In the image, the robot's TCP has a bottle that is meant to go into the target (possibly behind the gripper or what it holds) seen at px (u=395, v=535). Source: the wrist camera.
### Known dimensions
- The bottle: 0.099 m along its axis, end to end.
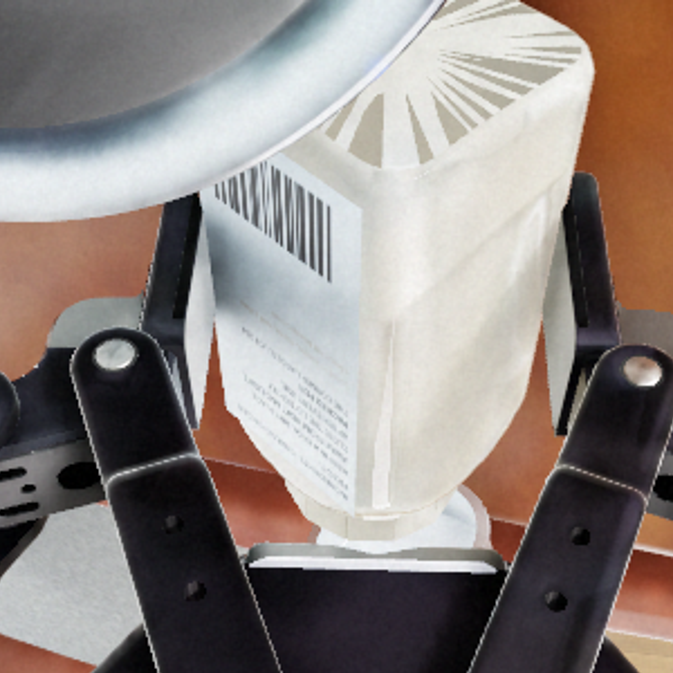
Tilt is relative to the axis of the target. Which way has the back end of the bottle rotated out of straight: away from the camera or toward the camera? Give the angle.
Toward the camera, 15°
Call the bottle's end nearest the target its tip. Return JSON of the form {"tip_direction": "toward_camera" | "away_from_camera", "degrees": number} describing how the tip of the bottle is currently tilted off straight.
{"tip_direction": "away_from_camera", "degrees": 15}
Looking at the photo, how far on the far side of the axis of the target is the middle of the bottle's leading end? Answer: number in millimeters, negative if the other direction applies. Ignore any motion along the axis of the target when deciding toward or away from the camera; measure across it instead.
-4.1
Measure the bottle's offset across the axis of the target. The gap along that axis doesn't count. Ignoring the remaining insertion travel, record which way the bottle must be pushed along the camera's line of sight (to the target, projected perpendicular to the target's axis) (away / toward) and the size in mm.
Away, 4.1 mm
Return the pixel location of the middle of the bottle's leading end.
(371, 468)
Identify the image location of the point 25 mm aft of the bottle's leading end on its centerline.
(375, 390)
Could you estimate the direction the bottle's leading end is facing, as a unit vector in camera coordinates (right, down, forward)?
[-0.04, 0.60, 0.80]
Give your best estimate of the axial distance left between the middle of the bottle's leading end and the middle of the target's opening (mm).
24.5
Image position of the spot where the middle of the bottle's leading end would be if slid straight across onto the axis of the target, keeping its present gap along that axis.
(371, 454)
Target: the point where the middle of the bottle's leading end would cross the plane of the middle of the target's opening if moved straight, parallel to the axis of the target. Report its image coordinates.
(396, 549)
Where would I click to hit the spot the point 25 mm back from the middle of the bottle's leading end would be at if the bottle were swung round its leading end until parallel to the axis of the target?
(342, 372)
